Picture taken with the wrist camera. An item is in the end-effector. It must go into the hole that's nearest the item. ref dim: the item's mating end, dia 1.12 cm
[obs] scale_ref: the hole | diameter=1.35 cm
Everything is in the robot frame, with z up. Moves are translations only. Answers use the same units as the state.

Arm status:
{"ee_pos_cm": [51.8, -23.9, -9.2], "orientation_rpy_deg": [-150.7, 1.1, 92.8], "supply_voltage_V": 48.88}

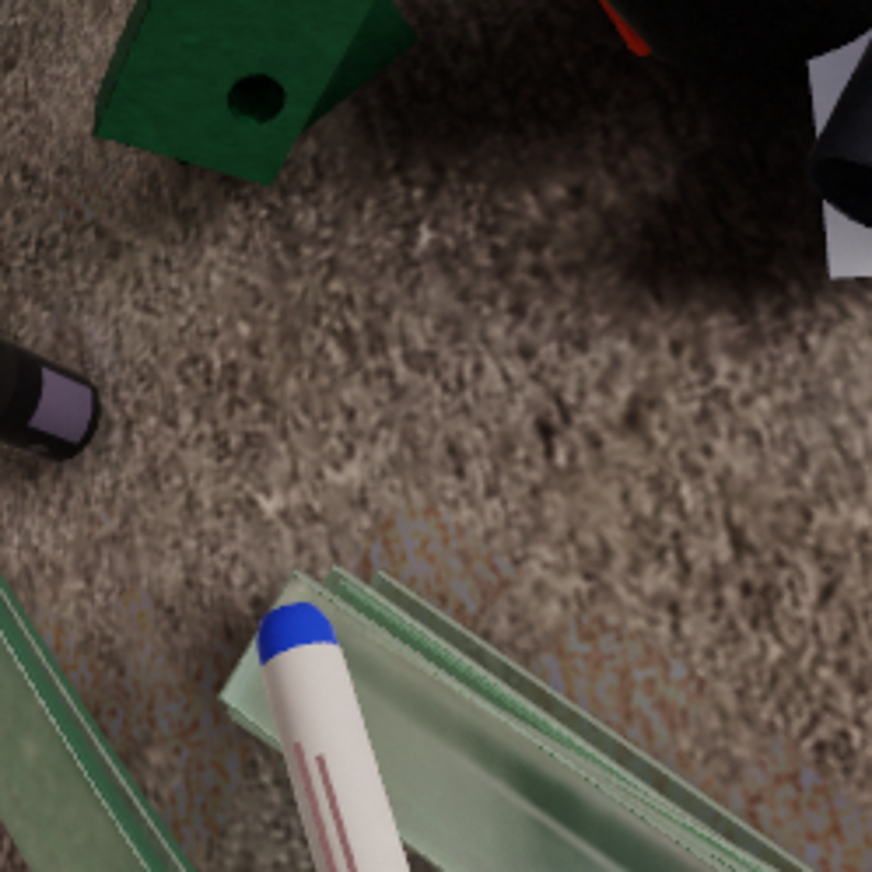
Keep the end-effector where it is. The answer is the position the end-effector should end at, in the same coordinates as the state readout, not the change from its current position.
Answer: [51.8, -23.9, -9.2]
